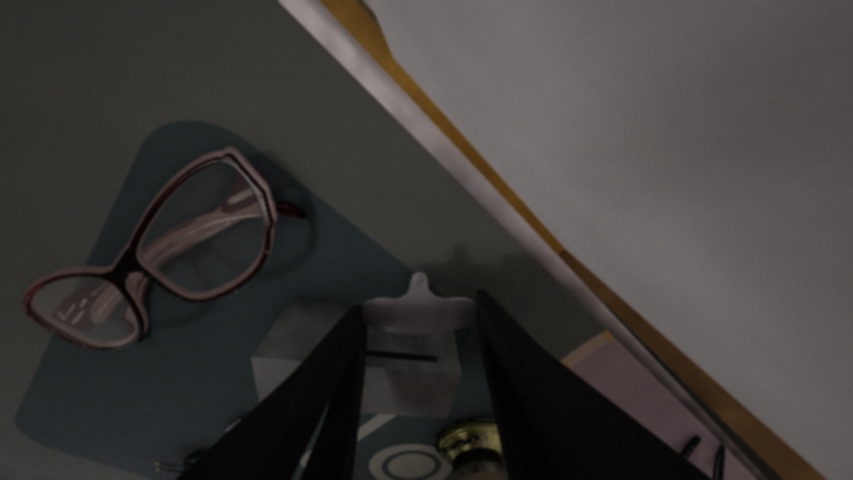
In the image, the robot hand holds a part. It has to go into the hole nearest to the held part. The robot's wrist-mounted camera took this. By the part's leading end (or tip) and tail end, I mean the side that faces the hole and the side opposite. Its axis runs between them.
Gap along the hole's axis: 20.3 mm
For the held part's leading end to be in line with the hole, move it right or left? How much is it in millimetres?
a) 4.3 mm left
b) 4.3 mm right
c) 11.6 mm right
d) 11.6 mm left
d
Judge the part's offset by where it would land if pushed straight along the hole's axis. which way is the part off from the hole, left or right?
right
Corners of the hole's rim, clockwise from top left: (334, 346), (436, 356), (437, 362), (332, 352)
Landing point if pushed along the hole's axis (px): (411, 368)
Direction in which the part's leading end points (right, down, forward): [-0.02, 0.90, 0.43]
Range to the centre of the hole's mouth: 12.1 cm
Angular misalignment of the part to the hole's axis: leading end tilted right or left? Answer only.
Right
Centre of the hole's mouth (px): (386, 354)
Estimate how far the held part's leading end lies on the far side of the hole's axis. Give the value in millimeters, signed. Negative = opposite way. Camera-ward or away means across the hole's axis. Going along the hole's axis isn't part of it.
-4.9
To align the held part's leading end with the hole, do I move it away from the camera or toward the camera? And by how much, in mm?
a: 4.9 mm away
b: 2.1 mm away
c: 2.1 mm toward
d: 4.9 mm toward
a
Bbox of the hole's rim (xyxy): [332, 346, 437, 362]
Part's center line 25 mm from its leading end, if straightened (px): (430, 279)
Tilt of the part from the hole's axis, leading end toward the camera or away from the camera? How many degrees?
0°
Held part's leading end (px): (418, 333)
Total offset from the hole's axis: 12.5 mm
